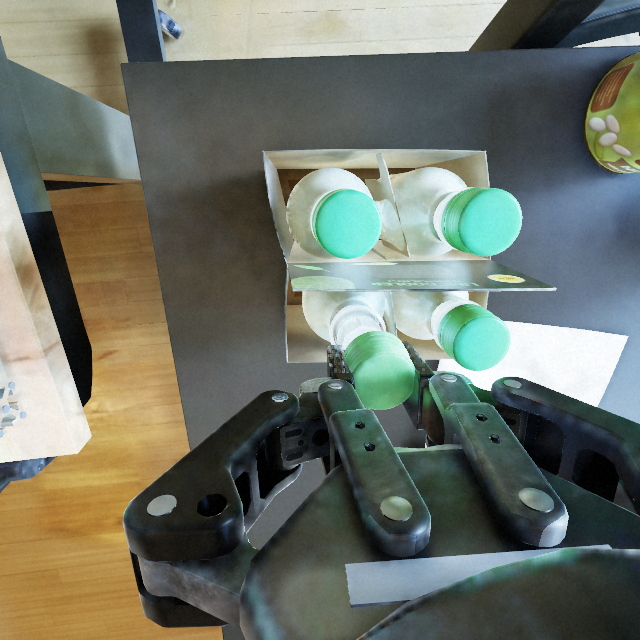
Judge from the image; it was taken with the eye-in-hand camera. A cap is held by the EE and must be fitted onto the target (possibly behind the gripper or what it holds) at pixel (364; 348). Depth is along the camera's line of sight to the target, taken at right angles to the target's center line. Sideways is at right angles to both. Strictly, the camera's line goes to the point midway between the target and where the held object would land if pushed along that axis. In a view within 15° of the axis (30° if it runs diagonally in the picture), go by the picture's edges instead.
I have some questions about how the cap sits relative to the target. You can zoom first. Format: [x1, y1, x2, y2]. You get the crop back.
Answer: [330, 300, 430, 400]
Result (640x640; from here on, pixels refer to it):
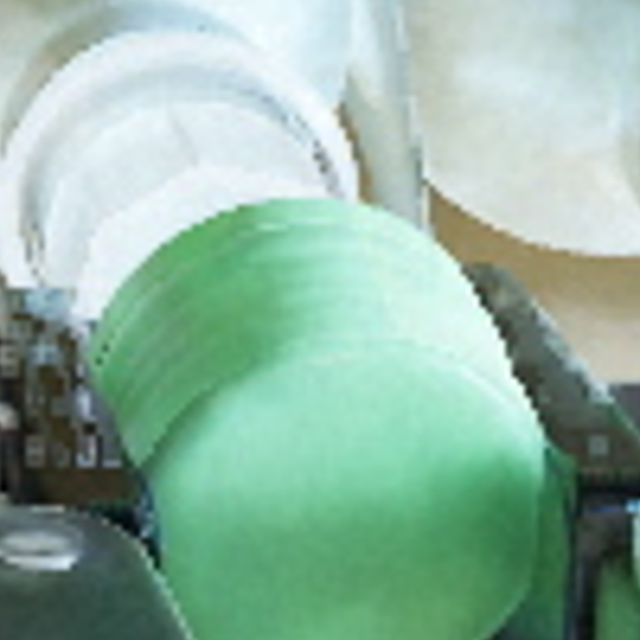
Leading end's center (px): (284, 379)
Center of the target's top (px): (223, 311)
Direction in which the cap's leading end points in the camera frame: [-0.07, -0.41, 0.91]
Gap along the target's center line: 6.2 mm
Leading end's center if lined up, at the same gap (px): (241, 348)
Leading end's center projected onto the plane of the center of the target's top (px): (265, 341)
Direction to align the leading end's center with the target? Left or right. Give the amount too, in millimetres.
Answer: 1.6 mm left
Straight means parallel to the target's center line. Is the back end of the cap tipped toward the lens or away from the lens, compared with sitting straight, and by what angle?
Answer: Away from the lens, 6°
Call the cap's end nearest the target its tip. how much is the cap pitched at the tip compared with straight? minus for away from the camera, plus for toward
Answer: +6°
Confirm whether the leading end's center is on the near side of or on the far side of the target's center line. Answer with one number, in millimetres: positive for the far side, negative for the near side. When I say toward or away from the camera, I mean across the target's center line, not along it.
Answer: 3.2
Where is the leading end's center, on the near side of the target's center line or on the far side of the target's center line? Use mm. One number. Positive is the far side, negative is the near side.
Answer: 3.2
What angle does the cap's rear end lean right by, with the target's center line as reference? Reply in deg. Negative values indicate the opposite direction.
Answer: -3
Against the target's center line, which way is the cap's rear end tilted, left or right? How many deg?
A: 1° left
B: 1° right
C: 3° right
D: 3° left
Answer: D
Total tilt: 7°
